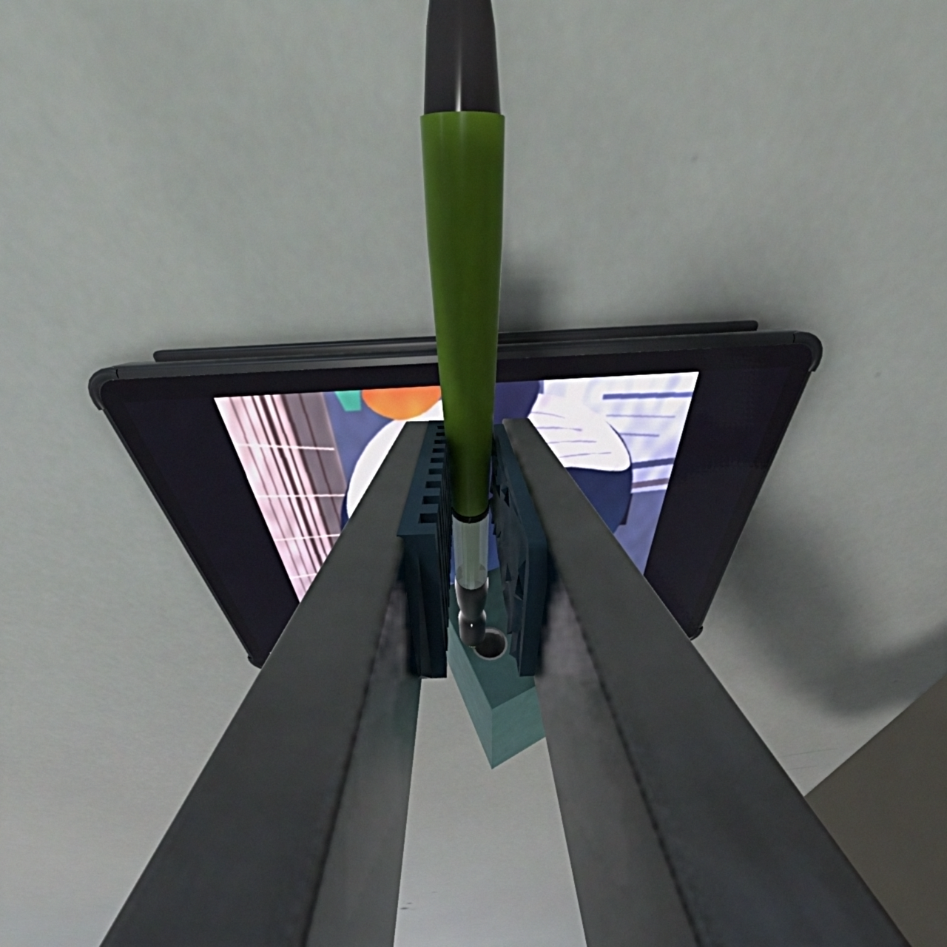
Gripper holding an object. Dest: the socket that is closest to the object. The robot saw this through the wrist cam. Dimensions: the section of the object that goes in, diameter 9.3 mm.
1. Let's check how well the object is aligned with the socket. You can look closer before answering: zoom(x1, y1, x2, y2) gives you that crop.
zoom(410, 540, 550, 680)
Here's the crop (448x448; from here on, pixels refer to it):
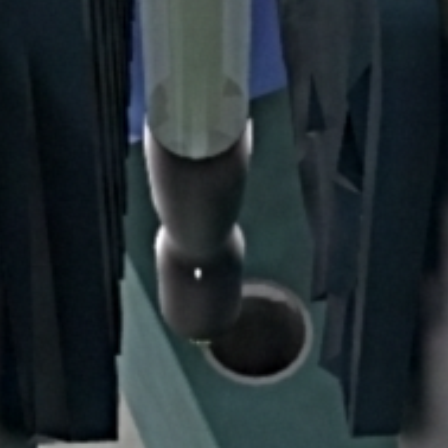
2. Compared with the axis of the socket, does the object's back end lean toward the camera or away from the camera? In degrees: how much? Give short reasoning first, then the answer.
If it were straight, the object would be seen about 36° from end-on
It's seen about 23° from end-on
Its back end leans 36 - 23 = 13° toward the camera, so its leading end points away from the camera
=> toward, 13°
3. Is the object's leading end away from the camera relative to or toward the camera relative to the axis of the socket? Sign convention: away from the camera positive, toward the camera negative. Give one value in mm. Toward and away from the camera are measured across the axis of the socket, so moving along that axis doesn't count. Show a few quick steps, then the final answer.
Leading end at [201, 304], socket at [255, 329]
Gap along the axis ≈ 3.9 mm
Pushed straight in, it lands at [201, 326]
Its miss has a component of 3.5 px away from the camera
Scale that way ≈ 7.91 px/mm
Offset = 3.5 / 7.91 = 0.4 mm
=> 0.4
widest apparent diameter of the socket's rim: 101 px
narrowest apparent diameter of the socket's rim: 92 px
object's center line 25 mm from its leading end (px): [198, 196]
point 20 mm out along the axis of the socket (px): [255, 211]
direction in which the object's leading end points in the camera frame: [0.01, 0.75, 0.66]
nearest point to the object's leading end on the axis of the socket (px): [255, 307]
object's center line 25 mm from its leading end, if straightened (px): [195, 149]
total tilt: 13°
